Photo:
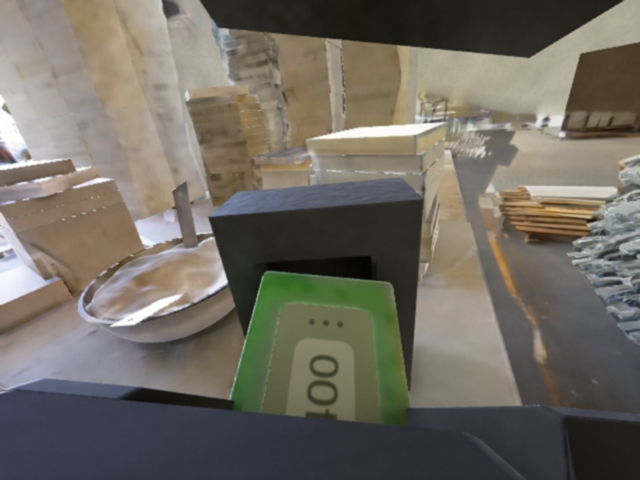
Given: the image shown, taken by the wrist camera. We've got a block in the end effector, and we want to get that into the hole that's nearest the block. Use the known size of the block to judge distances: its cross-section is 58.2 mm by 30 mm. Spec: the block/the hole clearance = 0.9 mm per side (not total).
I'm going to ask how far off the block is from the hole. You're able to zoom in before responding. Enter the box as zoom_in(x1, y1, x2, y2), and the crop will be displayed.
zoom_in(190, 240, 420, 470)
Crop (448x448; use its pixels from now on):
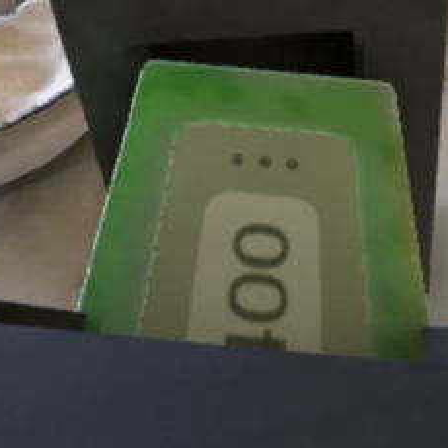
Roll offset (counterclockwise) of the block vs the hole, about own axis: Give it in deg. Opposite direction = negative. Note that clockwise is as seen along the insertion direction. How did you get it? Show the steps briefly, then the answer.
Across its leading end, its midline runs from [150, 92] to [379, 114]
Matched to the hole, that would run from [153, 104] to [382, 102]
So it's rolled about 10° clockwise
Final answer: -10
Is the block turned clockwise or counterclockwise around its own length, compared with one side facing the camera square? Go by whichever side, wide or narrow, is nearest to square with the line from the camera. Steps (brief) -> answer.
Across its leading end, its midline runs from [150, 92] to [379, 114]
Square to the camera, that would run from [150, 95] to [380, 111]
So it's rolled about 2° clockwise
Final answer: clockwise
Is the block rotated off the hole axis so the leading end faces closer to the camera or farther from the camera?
closer
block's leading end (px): [264, 103]
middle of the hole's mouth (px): [247, 90]
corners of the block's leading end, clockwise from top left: [144, 56], [395, 80], [366, 143], [154, 123]
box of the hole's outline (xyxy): [121, 29, 364, 143]
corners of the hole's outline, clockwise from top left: [121, 45], [363, 29], [364, 132], [145, 143]
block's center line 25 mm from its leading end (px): [258, 202]
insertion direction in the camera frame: [0.04, -0.44, 0.90]
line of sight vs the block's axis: 57°
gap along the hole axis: 5.0 mm
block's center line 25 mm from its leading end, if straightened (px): [261, 178]
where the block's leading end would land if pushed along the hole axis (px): [265, 91]
